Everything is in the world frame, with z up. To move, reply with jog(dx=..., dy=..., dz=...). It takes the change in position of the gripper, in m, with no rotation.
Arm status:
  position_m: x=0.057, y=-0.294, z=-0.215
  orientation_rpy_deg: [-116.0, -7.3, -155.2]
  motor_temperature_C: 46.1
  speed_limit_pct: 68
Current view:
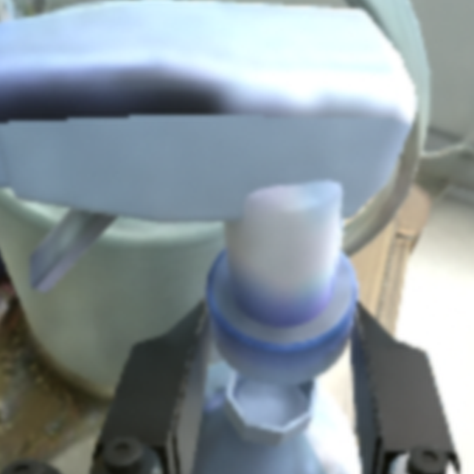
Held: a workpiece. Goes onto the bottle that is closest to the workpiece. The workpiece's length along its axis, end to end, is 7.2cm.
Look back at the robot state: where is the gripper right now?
x=0.057, y=-0.294, z=-0.215

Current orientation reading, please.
[-116.0, -7.3, -155.2]

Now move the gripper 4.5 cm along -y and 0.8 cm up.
jog(dx=0.000, dy=-0.045, dz=0.008)
